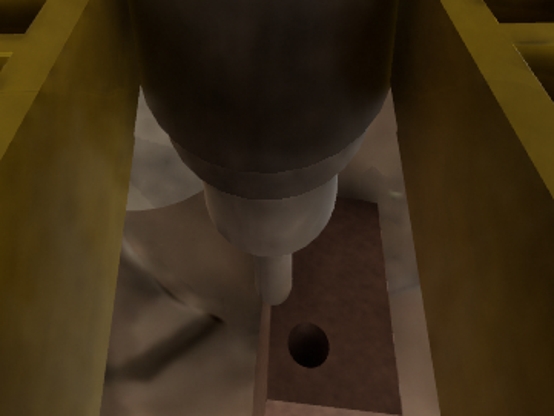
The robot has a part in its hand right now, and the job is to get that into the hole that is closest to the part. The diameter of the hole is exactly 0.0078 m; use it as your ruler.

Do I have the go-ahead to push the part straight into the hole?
Not yet. Tilt the part's back end 4 degrees right and 15 degrees away from the camera, pivoting on its leading end. Shift the part 7.7 mm right and 3.9 mm towards the camera. Then slide it straight in.
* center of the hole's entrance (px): (308, 344)
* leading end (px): (273, 284)
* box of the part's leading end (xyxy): [255, 263, 292, 306]
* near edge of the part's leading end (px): (270, 306)
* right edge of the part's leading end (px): (292, 288)
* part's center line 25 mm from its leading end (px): (271, 210)
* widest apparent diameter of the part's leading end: 43 px
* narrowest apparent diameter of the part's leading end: 37 px
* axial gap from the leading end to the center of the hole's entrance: 7.1 mm
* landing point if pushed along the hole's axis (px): (270, 313)
